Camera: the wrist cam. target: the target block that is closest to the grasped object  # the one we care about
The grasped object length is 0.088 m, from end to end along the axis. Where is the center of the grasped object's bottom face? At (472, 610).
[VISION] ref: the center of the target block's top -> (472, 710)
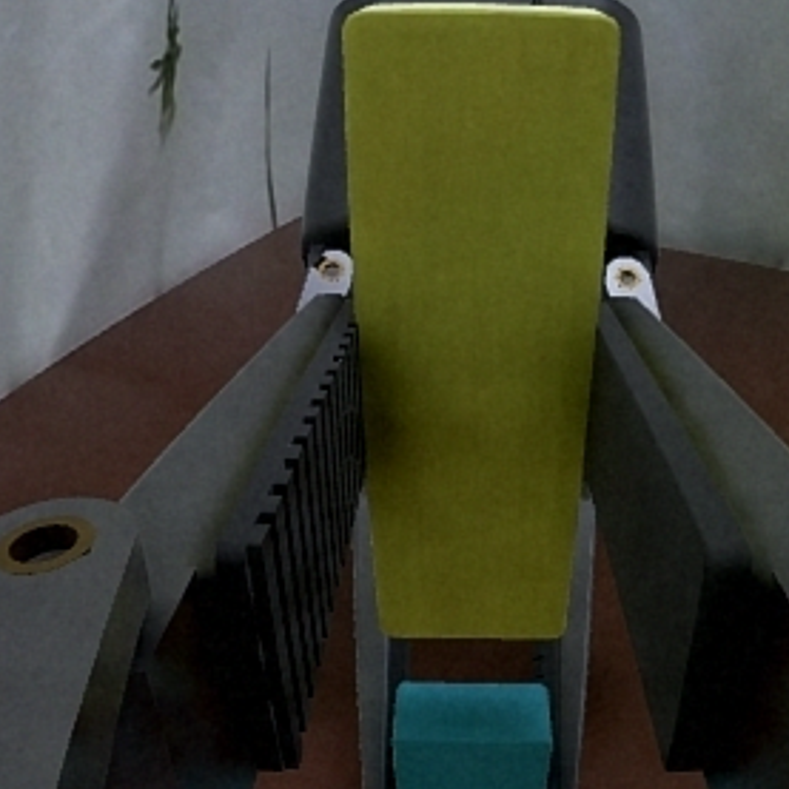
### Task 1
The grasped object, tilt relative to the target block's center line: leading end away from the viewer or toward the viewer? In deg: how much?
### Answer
Away, 1°
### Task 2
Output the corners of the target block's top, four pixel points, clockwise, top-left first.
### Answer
(397, 679), (546, 680), (551, 741), (392, 740)
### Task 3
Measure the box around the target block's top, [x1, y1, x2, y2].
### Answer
[392, 679, 551, 741]
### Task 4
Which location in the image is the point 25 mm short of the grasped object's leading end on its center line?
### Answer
(474, 482)
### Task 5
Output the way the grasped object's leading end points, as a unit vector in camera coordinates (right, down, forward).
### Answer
[-0.02, 0.79, 0.61]
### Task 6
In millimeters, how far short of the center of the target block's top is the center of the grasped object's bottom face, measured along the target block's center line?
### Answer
26 mm
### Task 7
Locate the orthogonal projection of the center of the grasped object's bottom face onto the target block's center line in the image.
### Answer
(474, 607)
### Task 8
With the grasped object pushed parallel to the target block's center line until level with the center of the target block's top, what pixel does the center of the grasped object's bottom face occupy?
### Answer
(470, 713)
